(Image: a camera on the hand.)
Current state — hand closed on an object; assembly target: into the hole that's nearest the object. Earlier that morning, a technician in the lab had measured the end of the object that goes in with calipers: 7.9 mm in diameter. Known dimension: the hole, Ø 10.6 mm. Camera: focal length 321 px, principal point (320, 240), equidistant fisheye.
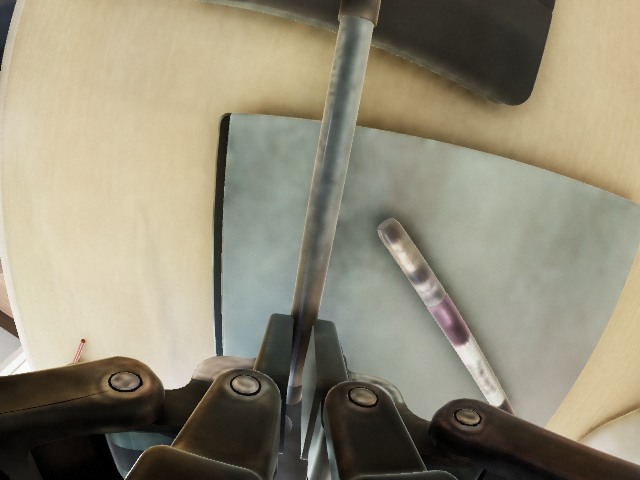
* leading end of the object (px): (289, 397)
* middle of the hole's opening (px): (278, 424)
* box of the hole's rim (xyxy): [264, 412, 292, 437]
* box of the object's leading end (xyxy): [278, 389, 301, 406]
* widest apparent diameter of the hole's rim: 27 px
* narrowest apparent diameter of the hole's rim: 24 px
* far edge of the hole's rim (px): (276, 413)
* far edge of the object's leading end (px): (287, 389)
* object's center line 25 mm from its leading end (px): (298, 345)
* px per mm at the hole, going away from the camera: 2.3
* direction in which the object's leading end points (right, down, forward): [-0.17, 0.92, 0.35]
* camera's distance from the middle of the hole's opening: 13.2 cm
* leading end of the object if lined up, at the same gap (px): (274, 405)
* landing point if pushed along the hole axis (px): (291, 417)
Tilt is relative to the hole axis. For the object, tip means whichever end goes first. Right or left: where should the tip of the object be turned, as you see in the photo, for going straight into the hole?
right
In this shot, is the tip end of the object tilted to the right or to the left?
It's tilted to the left.
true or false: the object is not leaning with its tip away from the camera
true
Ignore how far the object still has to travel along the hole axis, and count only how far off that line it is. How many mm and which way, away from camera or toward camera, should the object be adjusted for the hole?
2.3 mm toward the camera.
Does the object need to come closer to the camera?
Yes.
